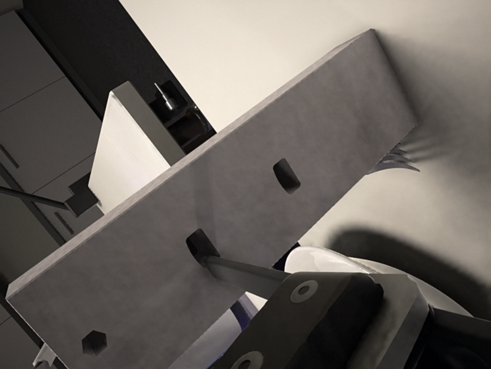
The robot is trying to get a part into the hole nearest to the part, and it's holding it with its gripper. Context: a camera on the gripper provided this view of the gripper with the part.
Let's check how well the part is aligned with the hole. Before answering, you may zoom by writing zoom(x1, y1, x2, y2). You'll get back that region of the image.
zoom(160, 200, 280, 320)
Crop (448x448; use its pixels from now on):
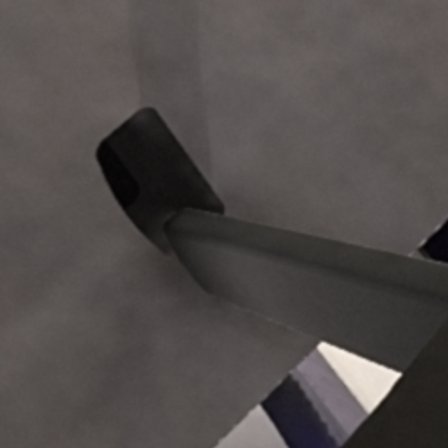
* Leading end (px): (191, 250)
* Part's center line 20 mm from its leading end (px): (279, 279)
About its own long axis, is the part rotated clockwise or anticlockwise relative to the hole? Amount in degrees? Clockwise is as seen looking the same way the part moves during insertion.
1° clockwise
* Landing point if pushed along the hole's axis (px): (185, 248)
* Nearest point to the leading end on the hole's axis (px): (163, 187)
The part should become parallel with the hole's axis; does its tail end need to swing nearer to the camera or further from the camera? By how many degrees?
1° further
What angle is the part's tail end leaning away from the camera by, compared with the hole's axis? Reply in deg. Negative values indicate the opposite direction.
-1
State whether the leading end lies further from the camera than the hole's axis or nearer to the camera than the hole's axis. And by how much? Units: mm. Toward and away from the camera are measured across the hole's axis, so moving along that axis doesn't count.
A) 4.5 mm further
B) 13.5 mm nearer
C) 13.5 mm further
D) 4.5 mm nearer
A
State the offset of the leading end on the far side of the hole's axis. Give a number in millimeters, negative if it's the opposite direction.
+4.5
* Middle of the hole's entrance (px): (158, 185)
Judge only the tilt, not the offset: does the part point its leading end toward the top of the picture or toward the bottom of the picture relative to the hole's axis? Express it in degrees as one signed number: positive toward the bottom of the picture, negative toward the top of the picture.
0
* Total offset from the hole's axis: 6.7 mm
